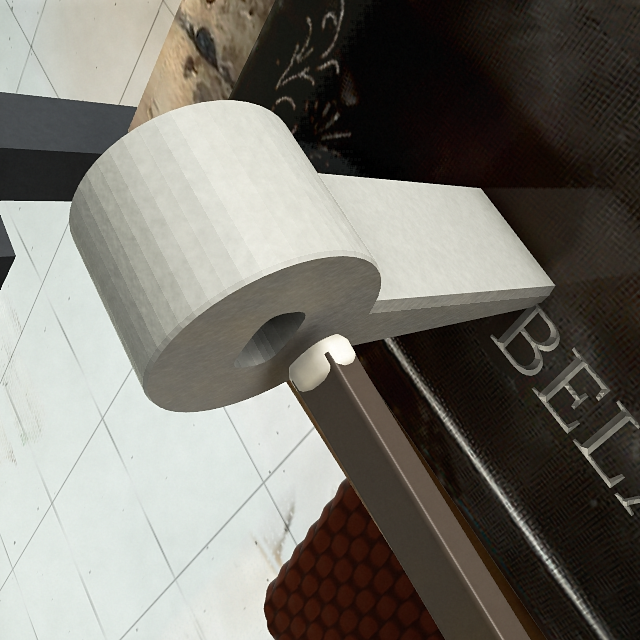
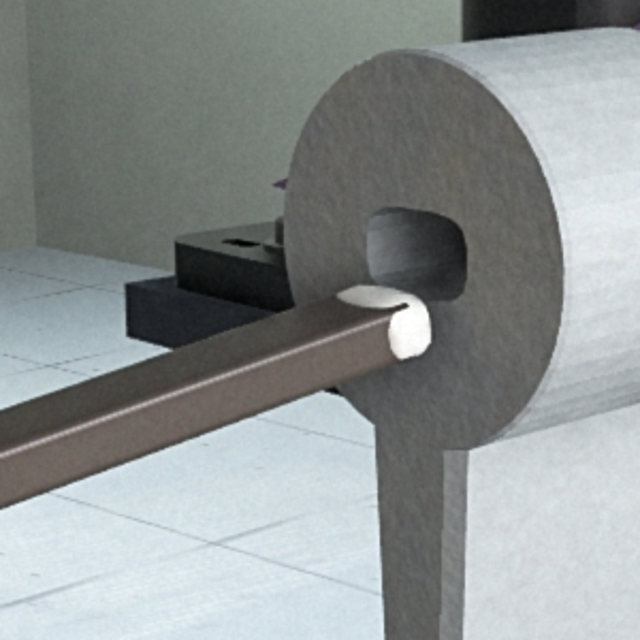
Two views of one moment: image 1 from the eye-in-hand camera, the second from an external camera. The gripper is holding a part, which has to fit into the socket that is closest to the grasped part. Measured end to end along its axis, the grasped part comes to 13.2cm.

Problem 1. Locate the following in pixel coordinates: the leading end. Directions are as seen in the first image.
[311, 349]
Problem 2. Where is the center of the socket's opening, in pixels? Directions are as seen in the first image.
[269, 340]
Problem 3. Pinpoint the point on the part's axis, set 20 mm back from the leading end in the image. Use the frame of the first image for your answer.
[397, 490]
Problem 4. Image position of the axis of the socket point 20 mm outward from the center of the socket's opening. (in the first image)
[348, 482]
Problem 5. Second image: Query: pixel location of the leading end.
[402, 315]
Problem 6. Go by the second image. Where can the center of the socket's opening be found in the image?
[416, 254]
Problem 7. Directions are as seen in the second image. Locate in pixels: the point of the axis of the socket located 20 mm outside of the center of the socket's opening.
[224, 290]
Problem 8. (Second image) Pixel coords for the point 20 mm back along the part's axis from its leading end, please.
[191, 390]
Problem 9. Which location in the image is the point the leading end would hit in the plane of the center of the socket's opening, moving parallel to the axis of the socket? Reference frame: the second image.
[428, 309]
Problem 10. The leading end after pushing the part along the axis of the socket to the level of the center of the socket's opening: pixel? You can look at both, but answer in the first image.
[300, 330]
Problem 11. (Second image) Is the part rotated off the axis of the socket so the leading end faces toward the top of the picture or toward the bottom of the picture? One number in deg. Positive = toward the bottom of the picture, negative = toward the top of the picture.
-7
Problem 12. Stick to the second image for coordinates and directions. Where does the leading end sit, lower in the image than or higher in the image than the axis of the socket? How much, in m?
lower, 0.0045 m
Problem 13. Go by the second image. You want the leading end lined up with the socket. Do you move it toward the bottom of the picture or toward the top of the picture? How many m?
up, 0.0045 m
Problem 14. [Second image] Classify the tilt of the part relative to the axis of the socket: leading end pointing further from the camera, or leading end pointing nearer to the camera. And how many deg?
nearer, 9°
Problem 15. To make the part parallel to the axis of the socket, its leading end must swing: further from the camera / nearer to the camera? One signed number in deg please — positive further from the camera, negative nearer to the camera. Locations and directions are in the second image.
+9
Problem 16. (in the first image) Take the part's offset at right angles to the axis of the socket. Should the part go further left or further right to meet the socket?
left
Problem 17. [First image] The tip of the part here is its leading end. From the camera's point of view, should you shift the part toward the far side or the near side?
The near side
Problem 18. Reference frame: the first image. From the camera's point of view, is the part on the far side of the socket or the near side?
The far side
